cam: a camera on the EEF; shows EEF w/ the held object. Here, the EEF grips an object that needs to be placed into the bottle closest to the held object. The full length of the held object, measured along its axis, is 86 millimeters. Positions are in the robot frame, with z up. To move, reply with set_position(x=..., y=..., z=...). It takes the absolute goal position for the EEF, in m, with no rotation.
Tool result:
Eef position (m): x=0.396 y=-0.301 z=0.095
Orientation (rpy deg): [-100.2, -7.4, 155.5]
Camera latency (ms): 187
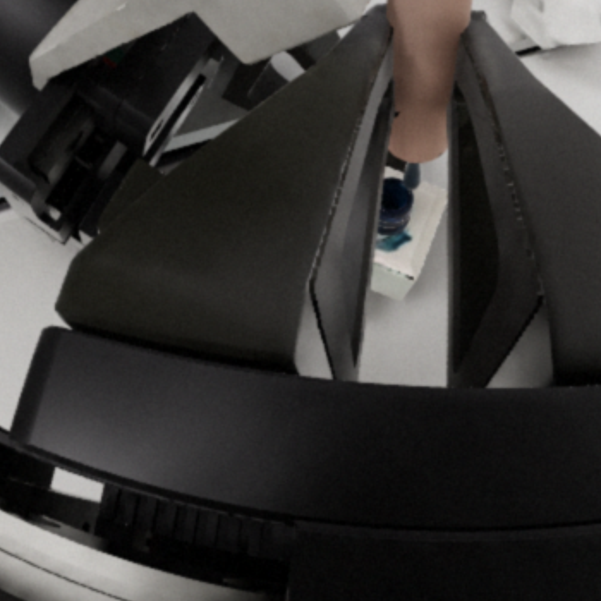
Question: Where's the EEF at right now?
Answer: x=0.396 y=-0.301 z=0.095
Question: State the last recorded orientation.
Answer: [-100.2, -7.4, 155.5]
